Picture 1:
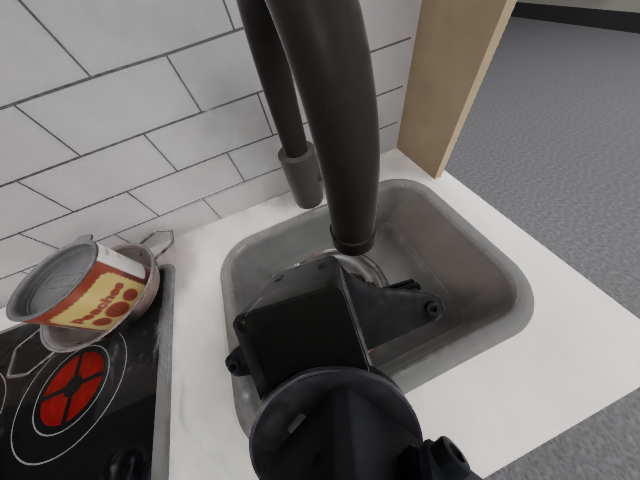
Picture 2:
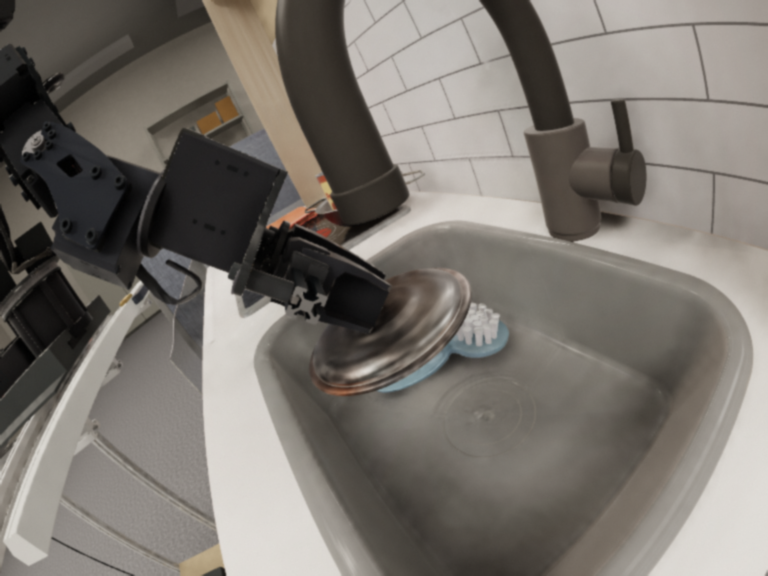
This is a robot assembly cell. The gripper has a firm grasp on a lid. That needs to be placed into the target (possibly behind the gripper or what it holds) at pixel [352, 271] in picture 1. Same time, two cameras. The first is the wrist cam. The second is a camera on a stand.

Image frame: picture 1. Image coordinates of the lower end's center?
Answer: (334, 299)
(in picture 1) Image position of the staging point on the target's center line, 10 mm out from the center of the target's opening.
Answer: (352, 266)
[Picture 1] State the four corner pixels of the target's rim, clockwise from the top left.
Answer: (226, 251), (404, 175), (539, 299), (256, 447)
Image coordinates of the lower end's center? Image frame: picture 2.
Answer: (385, 324)
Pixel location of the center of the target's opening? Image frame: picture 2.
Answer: (448, 331)
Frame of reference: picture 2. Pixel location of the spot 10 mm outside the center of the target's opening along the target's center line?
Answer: (442, 315)
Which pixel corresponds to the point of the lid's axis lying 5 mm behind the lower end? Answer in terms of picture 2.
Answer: (380, 317)
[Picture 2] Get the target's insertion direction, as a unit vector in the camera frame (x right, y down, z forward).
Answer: [0.39, 0.79, 0.47]
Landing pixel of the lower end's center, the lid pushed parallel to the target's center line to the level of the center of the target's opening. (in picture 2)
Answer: (390, 333)
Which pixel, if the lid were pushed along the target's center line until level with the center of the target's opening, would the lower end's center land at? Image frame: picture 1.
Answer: (335, 301)
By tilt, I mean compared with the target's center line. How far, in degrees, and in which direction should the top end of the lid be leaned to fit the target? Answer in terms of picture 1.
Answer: 5.6° to the right
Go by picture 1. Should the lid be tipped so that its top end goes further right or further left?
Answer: right
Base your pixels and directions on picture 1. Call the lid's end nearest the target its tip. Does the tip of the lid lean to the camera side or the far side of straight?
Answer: It leans to the far side, by 5.5°.
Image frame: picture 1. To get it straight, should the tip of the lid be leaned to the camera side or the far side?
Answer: Lean it 5.5° to the camera side.
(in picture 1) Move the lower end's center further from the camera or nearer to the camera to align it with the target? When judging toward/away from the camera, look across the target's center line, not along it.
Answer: further
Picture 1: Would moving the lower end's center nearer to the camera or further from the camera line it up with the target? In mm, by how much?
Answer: 24.8 mm further
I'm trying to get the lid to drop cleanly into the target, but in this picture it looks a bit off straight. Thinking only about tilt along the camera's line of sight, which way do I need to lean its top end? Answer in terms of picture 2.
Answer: Toward the camera
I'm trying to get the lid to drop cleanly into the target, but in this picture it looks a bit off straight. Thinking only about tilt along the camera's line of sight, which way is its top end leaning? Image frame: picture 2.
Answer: Away from the camera
